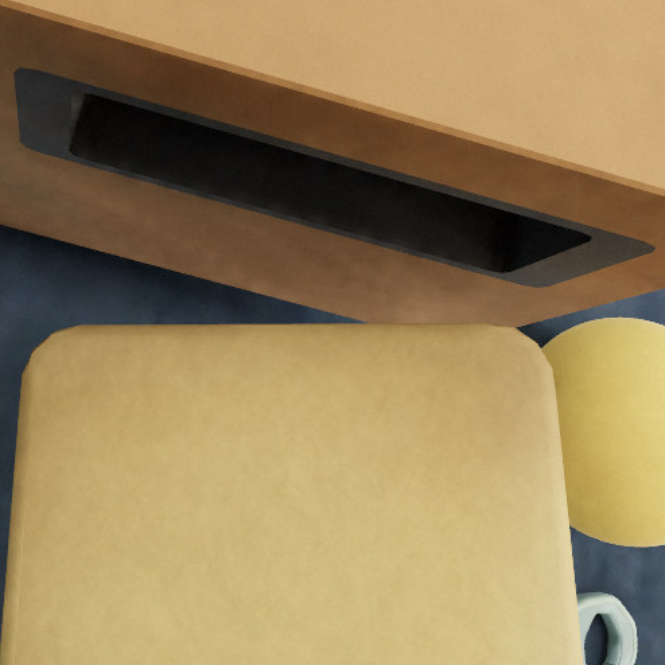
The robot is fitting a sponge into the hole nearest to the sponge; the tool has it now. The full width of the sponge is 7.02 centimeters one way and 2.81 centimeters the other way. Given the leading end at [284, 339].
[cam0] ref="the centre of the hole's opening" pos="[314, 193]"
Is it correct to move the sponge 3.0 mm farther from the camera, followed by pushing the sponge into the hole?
Not yet. That move goes the wrong way. Swing the sponge's back end 13° left and 2° farther from the camera, pivoting on its leading end. Twist it 13° clockwise, as seen from its back end. Move the sponge 3.0 mm closer to the camera. Then guide it straight in.
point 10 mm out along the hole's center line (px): [300, 257]
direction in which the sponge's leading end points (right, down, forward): [0.01, -0.93, 0.36]
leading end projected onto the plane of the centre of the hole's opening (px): [315, 199]
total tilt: 13°
